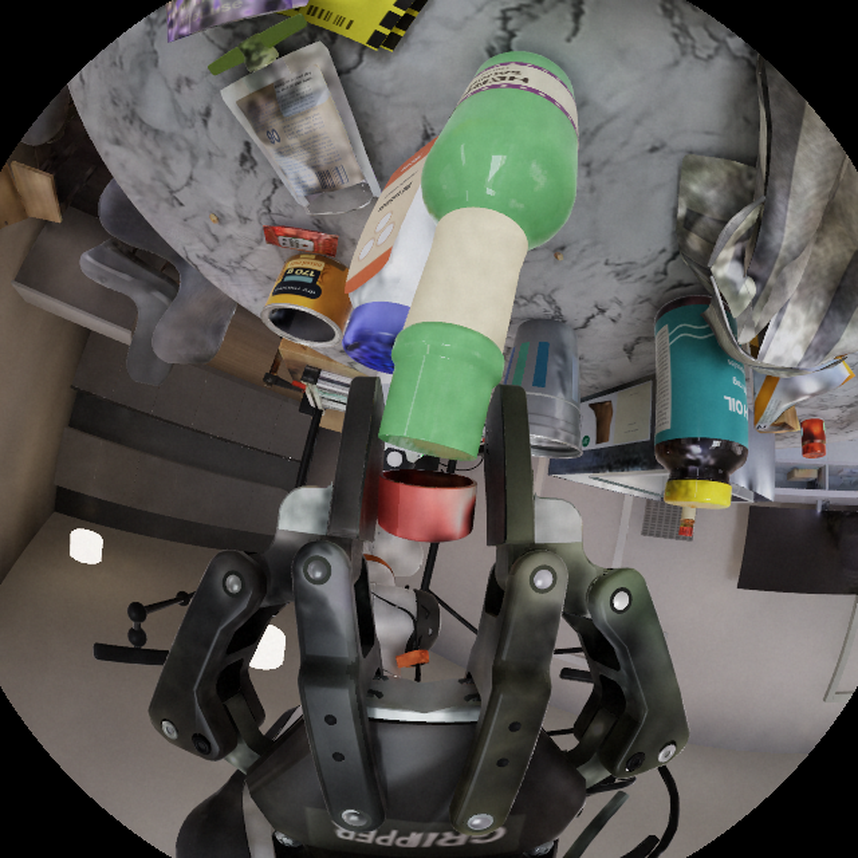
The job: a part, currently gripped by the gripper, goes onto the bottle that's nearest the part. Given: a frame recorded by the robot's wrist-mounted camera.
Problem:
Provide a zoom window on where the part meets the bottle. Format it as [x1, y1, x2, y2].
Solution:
[320, 340, 520, 540]
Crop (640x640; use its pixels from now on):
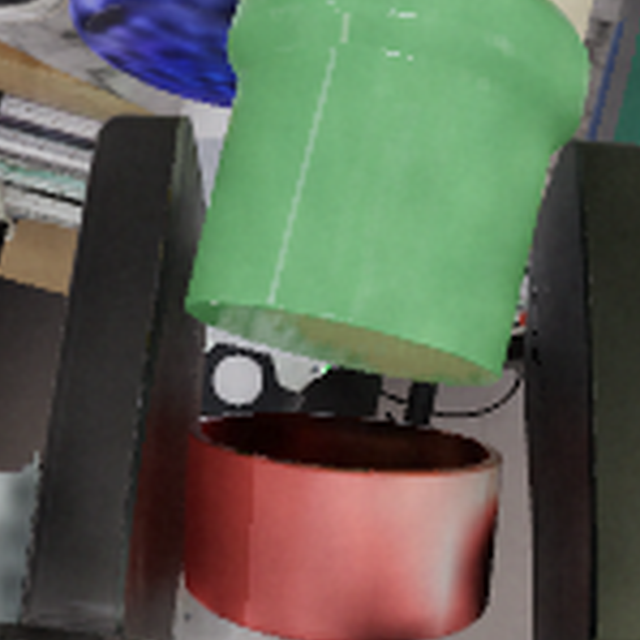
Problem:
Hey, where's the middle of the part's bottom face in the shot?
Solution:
(346, 439)
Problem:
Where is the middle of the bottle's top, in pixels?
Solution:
(340, 349)
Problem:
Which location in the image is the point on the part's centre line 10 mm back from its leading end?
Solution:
(334, 562)
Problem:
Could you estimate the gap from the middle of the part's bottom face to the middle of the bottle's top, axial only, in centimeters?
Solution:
0.5
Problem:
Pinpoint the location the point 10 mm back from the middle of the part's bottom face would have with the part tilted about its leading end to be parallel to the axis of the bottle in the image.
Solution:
(318, 565)
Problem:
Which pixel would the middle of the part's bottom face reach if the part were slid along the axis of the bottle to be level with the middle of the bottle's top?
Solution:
(360, 376)
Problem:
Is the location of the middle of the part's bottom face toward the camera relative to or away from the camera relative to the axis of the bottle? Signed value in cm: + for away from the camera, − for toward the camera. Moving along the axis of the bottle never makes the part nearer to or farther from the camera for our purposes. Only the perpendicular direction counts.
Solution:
1.4
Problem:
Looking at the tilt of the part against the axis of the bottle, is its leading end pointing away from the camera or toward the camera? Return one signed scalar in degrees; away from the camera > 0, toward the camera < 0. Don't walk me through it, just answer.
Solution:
-13
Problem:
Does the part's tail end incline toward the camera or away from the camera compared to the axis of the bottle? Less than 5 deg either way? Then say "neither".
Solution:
away
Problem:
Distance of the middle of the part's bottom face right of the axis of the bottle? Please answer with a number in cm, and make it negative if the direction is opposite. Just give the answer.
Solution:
0.2
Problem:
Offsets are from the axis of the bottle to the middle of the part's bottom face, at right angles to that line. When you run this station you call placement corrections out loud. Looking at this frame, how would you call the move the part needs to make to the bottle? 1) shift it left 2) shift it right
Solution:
1
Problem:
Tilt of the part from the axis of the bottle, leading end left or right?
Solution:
left
